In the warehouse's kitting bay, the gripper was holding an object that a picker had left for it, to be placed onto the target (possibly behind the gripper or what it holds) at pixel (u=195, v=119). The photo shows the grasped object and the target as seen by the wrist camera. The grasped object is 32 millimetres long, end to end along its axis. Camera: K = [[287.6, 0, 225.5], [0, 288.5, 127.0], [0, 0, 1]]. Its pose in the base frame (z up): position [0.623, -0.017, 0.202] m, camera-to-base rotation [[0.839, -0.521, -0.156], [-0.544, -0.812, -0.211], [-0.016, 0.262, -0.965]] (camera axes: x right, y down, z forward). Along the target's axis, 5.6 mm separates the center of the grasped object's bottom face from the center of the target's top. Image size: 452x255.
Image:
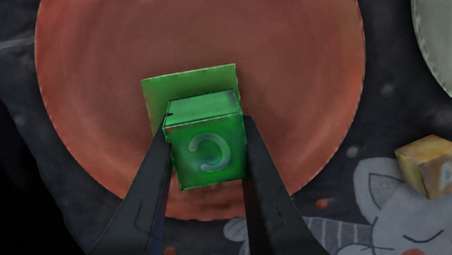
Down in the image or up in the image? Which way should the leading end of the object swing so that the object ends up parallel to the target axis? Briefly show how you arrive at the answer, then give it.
Leading end at (207, 122)
30 mm back along its center line: (209, 151)
If it were straight, that would be at (201, 140)
The difference has a component of 11.4 px down in the image
At about 2.3 px/mm, that's 11.4 / 2.3 = 5.0 mm
Its tail end leans asin(5.0 / 30) = 10° that way, so its leading end points up in the image
Answer: Down
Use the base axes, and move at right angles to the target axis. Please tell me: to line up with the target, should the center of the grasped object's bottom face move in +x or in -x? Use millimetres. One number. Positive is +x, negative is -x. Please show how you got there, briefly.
Move right ≈ -6.6 mm, along [0.84, -0.54, 0.00]
Move down in the image ≈ -0.2 mm, along [-0.54, -0.84, 0.00]
x: -6.6 × 0.84 + -0.2 × -0.54 = -5.4 mm
Answer: -5.4
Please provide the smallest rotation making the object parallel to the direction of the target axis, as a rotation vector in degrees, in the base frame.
[-11, 0, 0]
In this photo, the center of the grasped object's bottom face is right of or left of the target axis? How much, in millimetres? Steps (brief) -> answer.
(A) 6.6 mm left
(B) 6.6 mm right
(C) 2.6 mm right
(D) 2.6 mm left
Leading end at (207, 122), target at (195, 119)
Gap along the axis ≈ 5.6 mm
Pushed straight on, it lands at (208, 119)
Its miss has a component of 12.4 px right
Scale that way ≈ 1.89 px/mm
Offset = 12.4 / 1.89 = 6.6 mm
Answer: B
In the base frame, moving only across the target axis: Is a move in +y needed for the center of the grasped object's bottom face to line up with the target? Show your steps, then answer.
Move right ≈ -6.6 mm, along [0.84, -0.54, 0.00]
Move down in the image ≈ -0.2 mm, along [-0.54, -0.84, 0.00]
y: -6.6 × -0.54 + -0.2 × -0.84 = 3.7 mm
Answer: Yes
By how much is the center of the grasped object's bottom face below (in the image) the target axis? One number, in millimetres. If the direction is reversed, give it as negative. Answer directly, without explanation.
0.2
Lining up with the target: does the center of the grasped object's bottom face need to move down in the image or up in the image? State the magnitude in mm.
0.2 mm up
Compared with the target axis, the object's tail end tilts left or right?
Right
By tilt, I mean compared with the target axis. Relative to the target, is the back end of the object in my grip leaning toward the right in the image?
Yes
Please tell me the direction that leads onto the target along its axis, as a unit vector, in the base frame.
[0.00, 0.00, -1.00]
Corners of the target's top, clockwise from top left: (139, 80), (235, 64), (248, 156), (160, 169)
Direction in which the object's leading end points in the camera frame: [-0.09, -0.42, 0.90]
